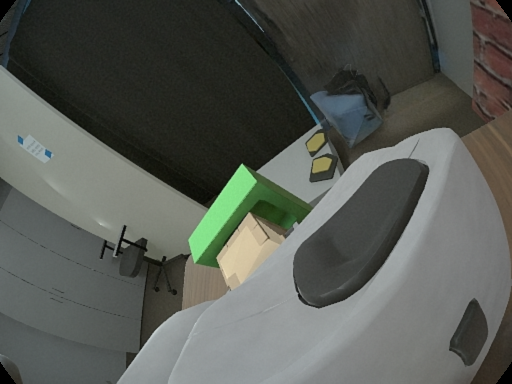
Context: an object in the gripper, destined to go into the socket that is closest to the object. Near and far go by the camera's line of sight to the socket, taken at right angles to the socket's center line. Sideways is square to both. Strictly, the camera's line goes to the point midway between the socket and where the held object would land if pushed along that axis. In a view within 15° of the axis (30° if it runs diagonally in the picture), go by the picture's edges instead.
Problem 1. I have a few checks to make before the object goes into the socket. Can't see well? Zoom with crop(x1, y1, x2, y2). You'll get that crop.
crop(170, 120, 350, 300)
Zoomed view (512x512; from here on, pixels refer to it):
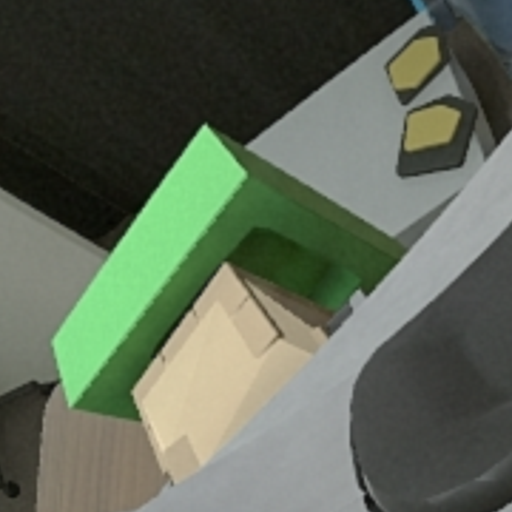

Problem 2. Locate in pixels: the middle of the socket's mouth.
(261, 317)

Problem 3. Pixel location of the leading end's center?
(240, 352)

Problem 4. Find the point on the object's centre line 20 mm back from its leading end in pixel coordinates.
(264, 392)

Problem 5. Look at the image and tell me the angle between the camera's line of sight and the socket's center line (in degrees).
51°

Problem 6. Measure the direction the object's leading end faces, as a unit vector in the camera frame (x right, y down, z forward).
[-0.38, -0.44, 0.81]

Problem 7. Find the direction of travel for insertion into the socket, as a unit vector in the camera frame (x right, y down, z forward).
[-0.40, -0.52, 0.75]

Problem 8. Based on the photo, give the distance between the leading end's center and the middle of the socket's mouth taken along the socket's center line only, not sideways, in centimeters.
0.77 cm

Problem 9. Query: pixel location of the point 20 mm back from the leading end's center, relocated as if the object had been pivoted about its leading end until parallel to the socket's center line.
(265, 395)

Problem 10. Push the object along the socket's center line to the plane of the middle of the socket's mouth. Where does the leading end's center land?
(231, 337)

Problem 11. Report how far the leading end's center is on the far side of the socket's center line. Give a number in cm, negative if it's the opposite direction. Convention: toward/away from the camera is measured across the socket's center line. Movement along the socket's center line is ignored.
0.07

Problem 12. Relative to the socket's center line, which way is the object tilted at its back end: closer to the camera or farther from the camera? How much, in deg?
Closer, 6°

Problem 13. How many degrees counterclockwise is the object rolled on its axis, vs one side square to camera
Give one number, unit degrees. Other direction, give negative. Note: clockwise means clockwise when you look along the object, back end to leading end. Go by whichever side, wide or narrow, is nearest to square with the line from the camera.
29

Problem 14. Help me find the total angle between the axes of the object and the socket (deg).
6°
